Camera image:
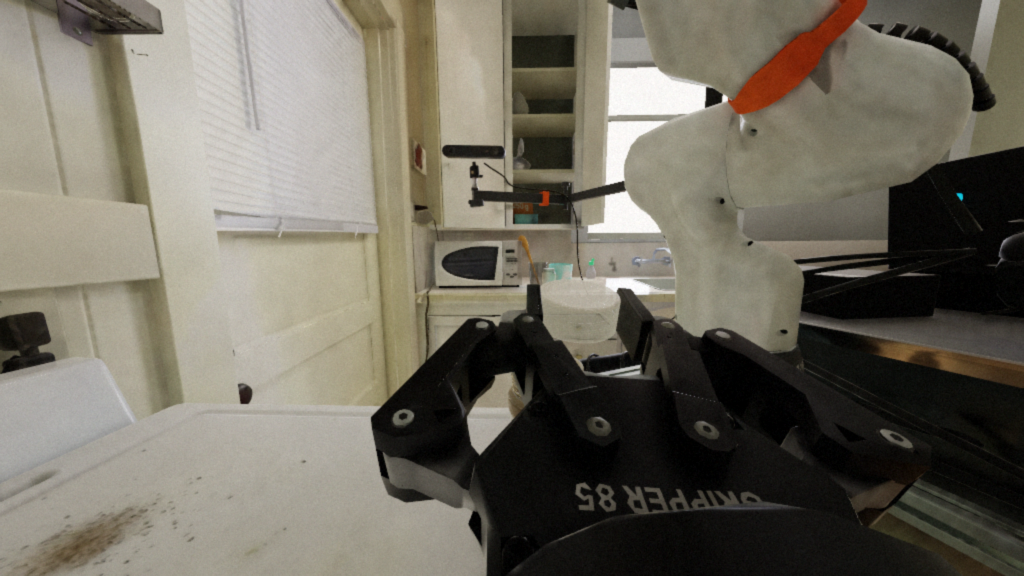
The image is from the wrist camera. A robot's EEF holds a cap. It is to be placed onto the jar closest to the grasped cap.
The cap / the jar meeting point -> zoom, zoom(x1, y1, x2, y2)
zoom(480, 210, 690, 420)
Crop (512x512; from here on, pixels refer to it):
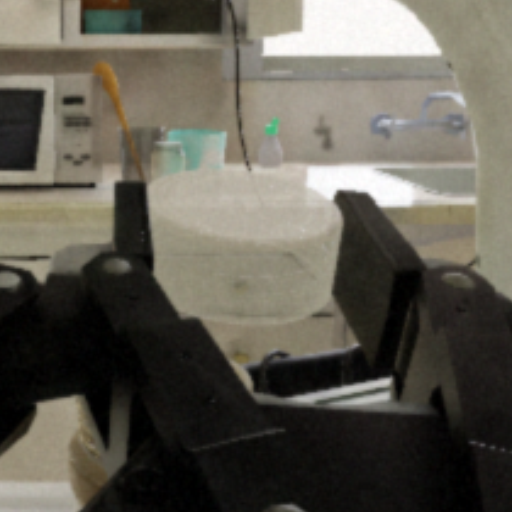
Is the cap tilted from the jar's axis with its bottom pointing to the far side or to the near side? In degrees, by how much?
Far side, 13 degrees
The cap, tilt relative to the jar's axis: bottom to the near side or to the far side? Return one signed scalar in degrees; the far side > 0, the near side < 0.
+13
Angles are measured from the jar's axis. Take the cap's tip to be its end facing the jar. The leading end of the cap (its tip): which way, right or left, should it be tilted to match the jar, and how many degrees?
Right, 5°
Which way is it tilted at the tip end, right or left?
left
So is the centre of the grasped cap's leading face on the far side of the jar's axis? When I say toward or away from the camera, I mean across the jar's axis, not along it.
Yes
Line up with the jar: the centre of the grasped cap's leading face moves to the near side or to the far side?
Near side
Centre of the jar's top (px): (164, 375)
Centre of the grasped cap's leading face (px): (231, 274)
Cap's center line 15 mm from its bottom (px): (238, 213)
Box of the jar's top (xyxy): [78, 345, 253, 412]
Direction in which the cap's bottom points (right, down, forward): [-0.03, 0.93, 0.36]
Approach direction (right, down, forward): [0.02, 0.99, 0.14]
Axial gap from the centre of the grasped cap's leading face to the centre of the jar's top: 2.2 cm
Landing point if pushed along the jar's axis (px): (230, 367)
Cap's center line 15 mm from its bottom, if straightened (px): (231, 209)
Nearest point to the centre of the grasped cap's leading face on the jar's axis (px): (163, 280)
